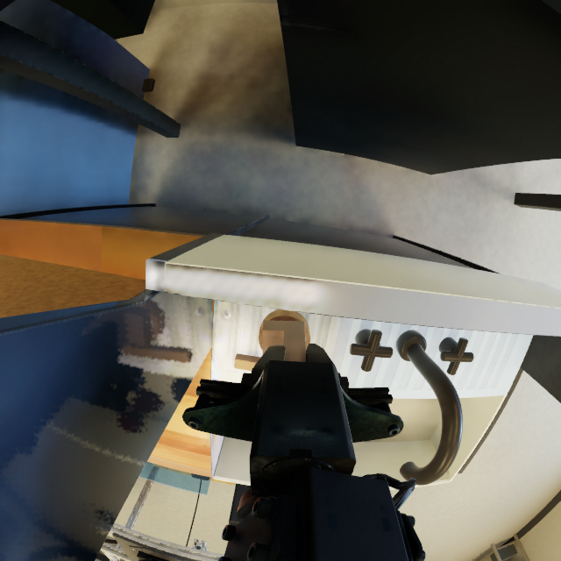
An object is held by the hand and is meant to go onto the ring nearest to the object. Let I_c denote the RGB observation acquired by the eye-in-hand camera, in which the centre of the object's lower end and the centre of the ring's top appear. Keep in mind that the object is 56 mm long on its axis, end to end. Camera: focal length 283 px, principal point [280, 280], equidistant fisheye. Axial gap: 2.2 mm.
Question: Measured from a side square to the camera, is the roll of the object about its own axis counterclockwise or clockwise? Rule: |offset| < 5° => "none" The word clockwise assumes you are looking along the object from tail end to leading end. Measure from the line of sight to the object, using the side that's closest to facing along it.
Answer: none
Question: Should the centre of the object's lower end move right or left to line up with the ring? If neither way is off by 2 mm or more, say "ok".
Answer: ok
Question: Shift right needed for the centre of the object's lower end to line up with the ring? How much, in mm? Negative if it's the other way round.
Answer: 0.6
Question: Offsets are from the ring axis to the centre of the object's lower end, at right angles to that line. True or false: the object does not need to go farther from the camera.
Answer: False
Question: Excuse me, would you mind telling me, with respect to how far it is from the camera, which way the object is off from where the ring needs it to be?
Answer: Too near the camera
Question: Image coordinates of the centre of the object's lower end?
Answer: [283, 336]
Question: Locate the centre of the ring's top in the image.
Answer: [284, 339]
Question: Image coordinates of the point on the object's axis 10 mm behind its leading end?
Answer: [283, 343]
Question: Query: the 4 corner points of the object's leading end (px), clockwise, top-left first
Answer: [263, 319], [304, 320], [302, 352], [264, 351]
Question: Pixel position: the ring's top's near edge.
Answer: [285, 315]
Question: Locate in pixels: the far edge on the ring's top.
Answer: [283, 361]
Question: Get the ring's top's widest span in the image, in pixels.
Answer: 52
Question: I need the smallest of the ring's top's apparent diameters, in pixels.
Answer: 46
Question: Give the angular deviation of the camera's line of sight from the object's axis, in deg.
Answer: 32
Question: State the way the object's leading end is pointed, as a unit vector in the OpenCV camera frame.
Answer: [0.04, -0.34, 0.94]
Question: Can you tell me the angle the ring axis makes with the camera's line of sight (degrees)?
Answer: 27
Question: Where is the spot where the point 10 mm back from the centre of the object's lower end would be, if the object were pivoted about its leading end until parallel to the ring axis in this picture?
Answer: [283, 342]
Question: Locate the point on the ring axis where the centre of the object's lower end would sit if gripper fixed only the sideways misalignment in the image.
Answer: [284, 340]
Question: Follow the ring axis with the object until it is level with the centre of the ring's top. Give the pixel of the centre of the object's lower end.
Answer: [283, 335]
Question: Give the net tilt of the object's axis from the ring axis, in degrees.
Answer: 5
